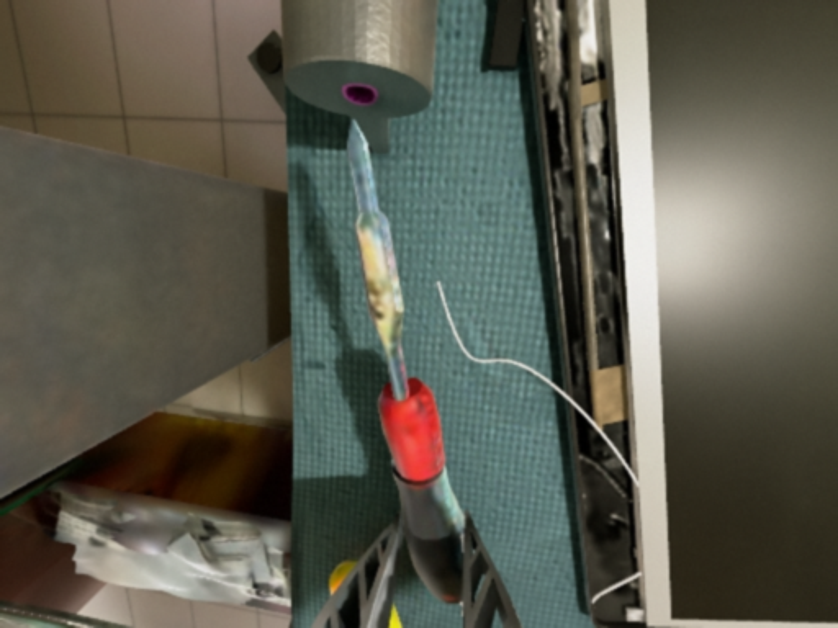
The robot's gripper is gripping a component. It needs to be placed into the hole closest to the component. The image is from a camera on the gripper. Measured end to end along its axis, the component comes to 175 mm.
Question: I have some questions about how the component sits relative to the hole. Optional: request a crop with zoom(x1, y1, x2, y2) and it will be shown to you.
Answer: zoom(220, 70, 410, 260)
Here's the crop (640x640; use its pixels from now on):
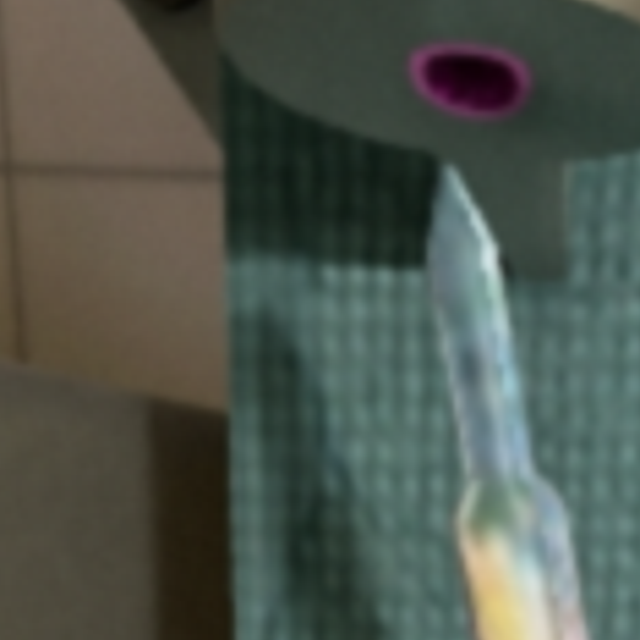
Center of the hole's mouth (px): (472, 83)
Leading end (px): (444, 167)
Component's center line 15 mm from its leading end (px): (500, 405)
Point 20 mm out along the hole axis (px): (468, 416)
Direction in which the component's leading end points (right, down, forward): [-0.19, -0.91, -0.37]
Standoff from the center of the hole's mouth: 4.4 mm
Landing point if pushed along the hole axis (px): (444, 92)
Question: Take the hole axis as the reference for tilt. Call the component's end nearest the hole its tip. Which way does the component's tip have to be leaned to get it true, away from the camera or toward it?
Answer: Away
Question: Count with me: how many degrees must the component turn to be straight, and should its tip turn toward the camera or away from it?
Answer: 5 degrees, away from the camera.
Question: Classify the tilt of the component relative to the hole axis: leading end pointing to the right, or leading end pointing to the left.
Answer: Left
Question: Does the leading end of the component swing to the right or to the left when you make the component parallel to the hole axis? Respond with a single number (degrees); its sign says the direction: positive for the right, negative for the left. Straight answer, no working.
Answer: 16
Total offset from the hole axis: 2.7 mm
